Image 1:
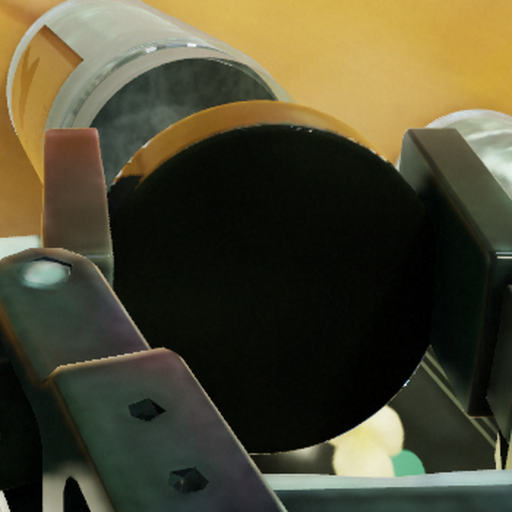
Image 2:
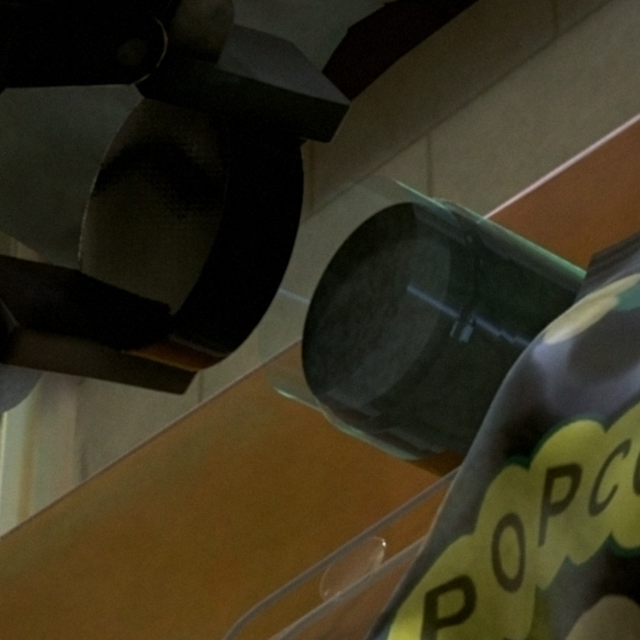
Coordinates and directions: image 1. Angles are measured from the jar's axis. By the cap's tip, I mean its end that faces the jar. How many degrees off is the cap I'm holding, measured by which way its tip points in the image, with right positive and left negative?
8°
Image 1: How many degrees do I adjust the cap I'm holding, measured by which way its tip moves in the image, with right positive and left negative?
-8°
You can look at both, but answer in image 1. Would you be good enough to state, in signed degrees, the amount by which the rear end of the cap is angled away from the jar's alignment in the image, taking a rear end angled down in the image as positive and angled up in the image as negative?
+3°
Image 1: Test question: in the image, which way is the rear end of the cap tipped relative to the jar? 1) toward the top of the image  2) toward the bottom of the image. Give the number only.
2
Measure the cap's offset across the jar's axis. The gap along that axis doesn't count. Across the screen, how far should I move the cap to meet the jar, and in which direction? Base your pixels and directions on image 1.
1.1 mm to the left
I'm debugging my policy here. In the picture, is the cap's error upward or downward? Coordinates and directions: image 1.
Downward
